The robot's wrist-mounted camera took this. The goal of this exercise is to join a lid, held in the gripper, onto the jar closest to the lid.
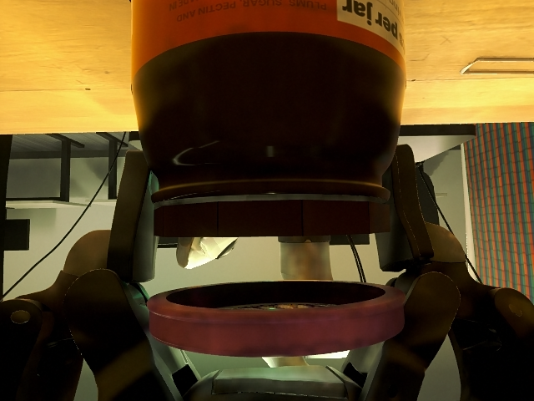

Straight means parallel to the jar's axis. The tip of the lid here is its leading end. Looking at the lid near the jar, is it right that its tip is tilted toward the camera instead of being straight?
No
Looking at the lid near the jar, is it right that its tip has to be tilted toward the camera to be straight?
Yes
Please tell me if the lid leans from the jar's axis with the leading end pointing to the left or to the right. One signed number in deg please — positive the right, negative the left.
-0.7
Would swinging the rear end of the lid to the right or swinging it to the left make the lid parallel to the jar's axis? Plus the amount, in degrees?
0.7° left
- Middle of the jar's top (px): (270, 233)
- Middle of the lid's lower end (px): (275, 290)
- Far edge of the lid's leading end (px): (274, 280)
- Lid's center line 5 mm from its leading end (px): (275, 309)
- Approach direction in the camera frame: [-0.02, -1.00, 0.08]
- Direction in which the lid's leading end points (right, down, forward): [-0.03, -0.99, 0.14]
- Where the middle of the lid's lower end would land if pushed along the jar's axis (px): (273, 233)
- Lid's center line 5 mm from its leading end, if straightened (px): (275, 309)
